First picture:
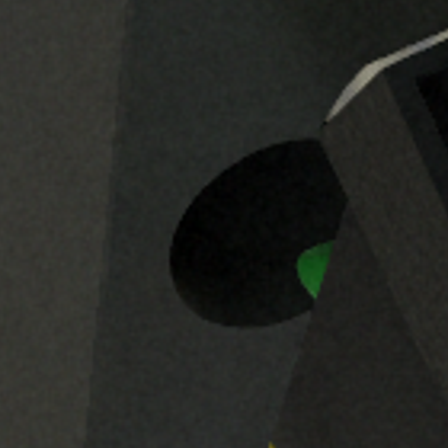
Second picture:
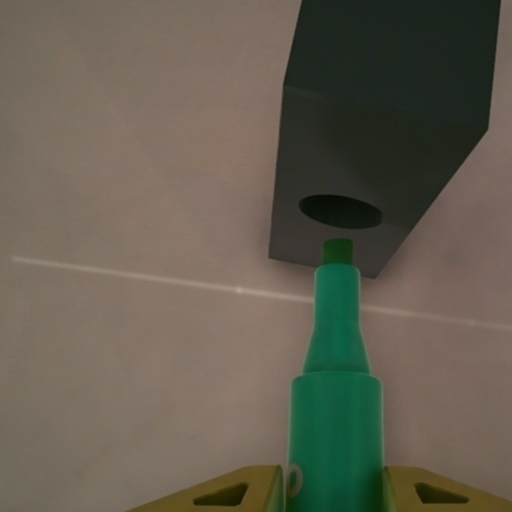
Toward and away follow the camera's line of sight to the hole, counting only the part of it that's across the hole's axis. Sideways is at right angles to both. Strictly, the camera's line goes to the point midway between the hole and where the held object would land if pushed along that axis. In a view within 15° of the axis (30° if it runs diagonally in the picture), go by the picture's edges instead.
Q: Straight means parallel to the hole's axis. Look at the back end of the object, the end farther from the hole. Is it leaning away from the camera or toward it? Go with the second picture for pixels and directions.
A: Toward it

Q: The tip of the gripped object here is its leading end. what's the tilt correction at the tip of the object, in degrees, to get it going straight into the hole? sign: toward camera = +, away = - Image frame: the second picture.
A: +7.3°

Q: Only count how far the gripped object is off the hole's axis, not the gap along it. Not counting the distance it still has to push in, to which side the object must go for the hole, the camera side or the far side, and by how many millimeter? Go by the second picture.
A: To the far side, 3.3 mm.

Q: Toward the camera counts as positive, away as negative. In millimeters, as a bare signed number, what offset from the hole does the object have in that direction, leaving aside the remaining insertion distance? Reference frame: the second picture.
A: 3.3

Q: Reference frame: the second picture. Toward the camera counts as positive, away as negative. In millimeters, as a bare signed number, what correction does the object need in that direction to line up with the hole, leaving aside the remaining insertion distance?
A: -3.3

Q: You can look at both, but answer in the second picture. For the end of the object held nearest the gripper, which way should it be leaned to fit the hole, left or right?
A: left

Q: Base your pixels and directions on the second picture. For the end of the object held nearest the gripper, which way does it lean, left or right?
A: right

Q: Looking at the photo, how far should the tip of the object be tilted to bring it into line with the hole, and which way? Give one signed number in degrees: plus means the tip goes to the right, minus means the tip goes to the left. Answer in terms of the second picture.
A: 8.5°
